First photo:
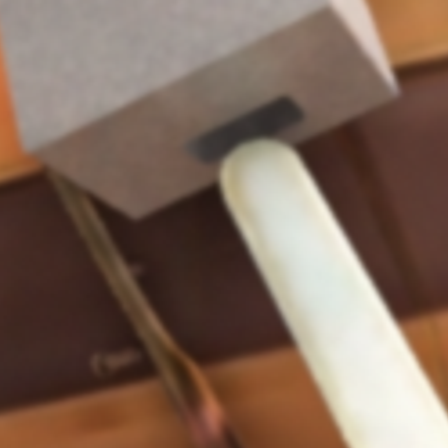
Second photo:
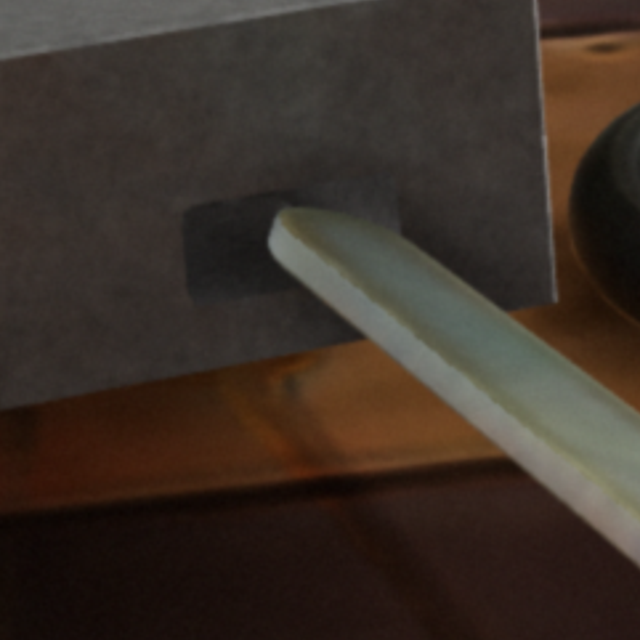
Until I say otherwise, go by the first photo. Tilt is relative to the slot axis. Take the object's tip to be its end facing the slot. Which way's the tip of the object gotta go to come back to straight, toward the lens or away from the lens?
Away
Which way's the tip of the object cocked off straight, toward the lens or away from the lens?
Toward
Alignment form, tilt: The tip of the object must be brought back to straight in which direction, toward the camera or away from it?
The tip must be brought back 9° away from the camera.
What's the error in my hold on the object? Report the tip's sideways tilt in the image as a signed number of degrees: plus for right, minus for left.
-11°
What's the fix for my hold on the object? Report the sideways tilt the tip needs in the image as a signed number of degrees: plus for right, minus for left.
11°
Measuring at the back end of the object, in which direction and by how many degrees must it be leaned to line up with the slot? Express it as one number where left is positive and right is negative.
+11°
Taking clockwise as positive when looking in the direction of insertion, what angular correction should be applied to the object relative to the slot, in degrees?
-19°
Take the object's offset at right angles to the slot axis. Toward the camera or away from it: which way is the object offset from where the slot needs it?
Toward
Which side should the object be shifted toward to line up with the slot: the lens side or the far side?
the far side
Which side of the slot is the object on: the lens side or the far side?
the lens side
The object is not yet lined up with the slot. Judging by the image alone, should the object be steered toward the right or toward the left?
Toward the right
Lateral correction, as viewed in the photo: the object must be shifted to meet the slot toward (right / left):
Right
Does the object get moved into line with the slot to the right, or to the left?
right
